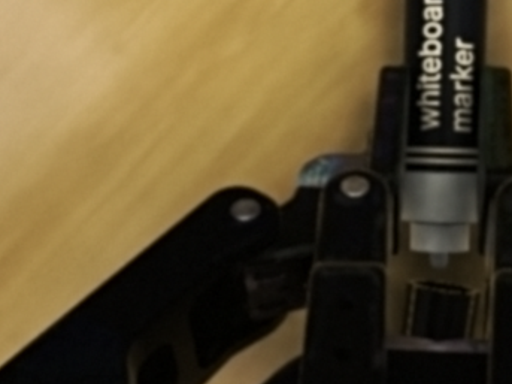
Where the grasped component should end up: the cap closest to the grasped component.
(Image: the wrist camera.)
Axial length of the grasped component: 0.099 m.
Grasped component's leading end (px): [438, 268]
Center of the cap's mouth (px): [443, 286]
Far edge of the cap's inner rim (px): [444, 282]
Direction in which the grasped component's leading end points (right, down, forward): [-0.03, 1.00, 0.01]
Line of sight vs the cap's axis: 83°
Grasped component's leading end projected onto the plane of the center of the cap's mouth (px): [436, 286]
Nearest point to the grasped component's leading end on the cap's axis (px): [446, 268]

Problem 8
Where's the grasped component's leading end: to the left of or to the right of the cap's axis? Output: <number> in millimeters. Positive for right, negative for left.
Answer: -2

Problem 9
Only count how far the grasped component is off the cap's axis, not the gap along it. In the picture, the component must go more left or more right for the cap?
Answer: More right

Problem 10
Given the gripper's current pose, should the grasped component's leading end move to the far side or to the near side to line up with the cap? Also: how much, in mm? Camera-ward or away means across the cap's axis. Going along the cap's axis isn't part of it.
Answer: Hard to tell from this view: somewhere between 4 mm to the near side and 7 mm to the far side. I'd look again from closer, or from another side.

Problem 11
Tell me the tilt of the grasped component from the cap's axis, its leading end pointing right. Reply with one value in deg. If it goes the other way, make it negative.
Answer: 7

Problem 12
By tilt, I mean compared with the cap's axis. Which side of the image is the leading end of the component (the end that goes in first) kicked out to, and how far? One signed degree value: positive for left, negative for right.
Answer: -7°
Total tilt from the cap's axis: 7°
